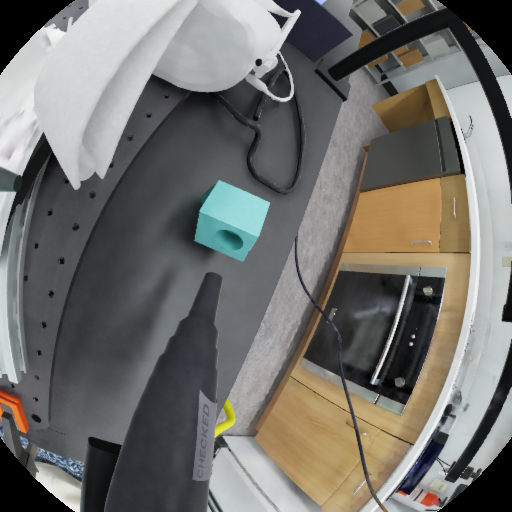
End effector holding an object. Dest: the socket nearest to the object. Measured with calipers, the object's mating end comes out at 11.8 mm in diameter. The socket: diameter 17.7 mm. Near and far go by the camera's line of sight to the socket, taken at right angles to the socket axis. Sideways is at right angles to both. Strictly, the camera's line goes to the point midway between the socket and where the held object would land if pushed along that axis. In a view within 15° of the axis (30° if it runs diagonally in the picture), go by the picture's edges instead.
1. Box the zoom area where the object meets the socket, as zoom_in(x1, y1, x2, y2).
zoom_in(140, 200, 270, 330)
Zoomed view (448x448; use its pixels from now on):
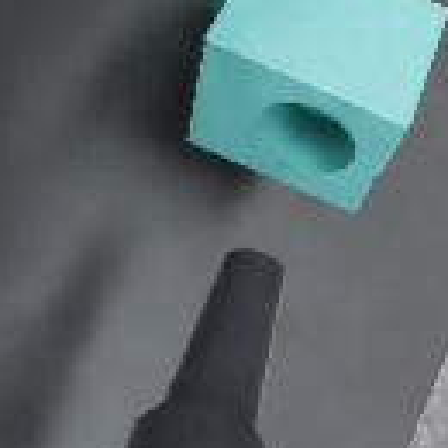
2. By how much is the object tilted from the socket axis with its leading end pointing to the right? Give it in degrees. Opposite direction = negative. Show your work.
Leading end at (254, 267)
20 mm back along its center line: (220, 383)
If it were straight, that would be at (207, 383)
The difference has a component of 12.1 px to the right
At about 6.98 px/mm, that's 12.1 / 6.98 = 1.7 mm
Its rear end leans asin(1.7 / 20) = 5° that way, so its leading end points to the left
Final answer: -5
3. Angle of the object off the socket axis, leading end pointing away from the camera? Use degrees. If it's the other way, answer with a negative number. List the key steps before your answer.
If it were straight, the object would be seen about 66° from end-on
It's seen about 60° from end-on
Its rear end leans 66 - 60 = 6° nearer to the camera, so its leading end points further from the camera
Final answer: 6
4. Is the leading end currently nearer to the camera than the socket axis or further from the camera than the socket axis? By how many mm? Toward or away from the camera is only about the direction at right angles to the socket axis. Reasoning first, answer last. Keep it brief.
Leading end at (254, 267), socket at (306, 138)
Gap along the axis ≈ 23.3 mm
Pushed straight in, it lands at (302, 152)
Its miss has a component of 13.9 px further from the camera
Scale that way ≈ 3.35 px/mm
Offset = 13.9 / 3.35 = 4.1 mm
Final answer: 4.1 mm further
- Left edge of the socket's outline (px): (257, 117)
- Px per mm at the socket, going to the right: 6.0
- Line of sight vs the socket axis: 55°
